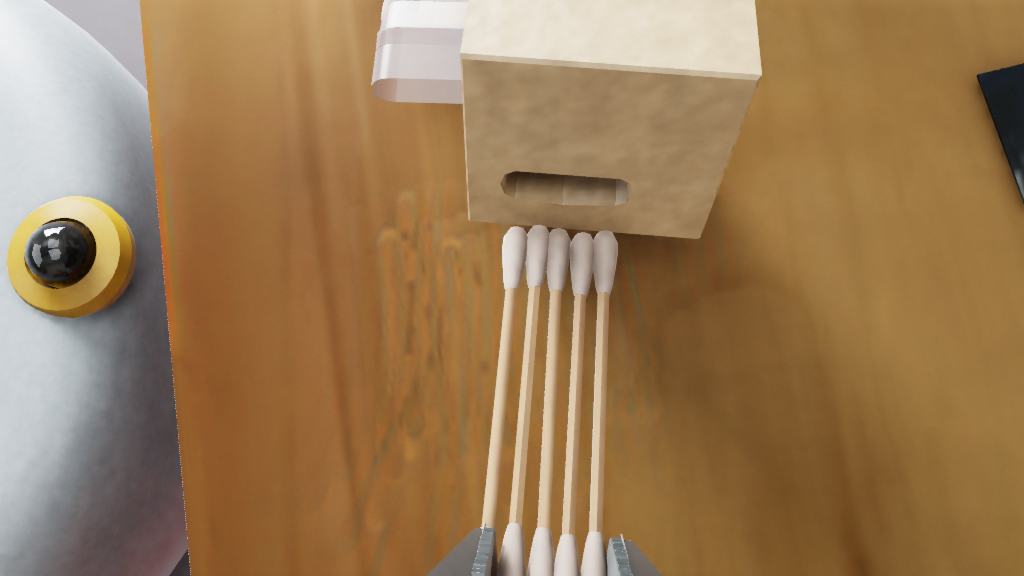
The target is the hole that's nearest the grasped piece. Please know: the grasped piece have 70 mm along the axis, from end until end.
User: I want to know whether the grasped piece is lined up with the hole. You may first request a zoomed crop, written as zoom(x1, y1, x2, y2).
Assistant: zoom(330, 6, 900, 576)
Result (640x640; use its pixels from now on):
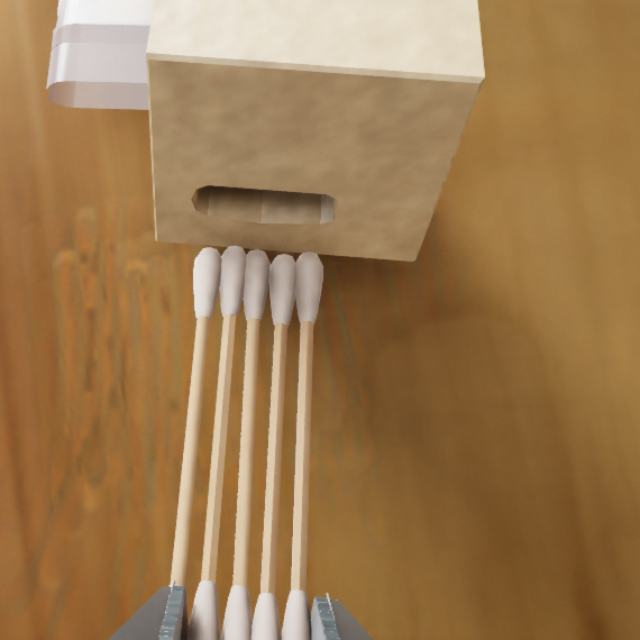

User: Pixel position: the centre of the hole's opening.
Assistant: (265, 207)

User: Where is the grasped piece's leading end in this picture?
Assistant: (261, 250)

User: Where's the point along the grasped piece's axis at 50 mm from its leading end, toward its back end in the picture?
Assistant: (242, 545)

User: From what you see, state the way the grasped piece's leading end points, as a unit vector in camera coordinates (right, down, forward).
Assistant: [0.08, -0.86, 0.50]

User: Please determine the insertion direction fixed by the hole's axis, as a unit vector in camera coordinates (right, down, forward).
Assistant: [0.08, -0.86, 0.51]

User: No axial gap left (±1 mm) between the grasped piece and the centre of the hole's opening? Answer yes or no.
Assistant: no

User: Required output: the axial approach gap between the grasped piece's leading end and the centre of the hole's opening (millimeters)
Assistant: 7.2 mm

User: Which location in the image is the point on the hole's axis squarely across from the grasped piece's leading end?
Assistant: (263, 242)

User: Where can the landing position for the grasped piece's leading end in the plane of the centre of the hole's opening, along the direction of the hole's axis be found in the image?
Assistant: (263, 215)

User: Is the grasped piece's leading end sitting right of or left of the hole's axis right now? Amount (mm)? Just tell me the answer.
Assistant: left, 0.2 mm

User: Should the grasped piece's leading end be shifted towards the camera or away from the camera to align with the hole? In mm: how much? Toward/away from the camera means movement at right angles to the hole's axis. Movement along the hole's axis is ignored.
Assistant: towards, 2.3 mm

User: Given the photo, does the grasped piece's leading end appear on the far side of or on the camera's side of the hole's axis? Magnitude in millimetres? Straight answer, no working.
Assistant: far side, 2.3 mm

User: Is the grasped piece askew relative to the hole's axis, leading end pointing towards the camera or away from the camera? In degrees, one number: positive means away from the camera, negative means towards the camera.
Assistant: 0
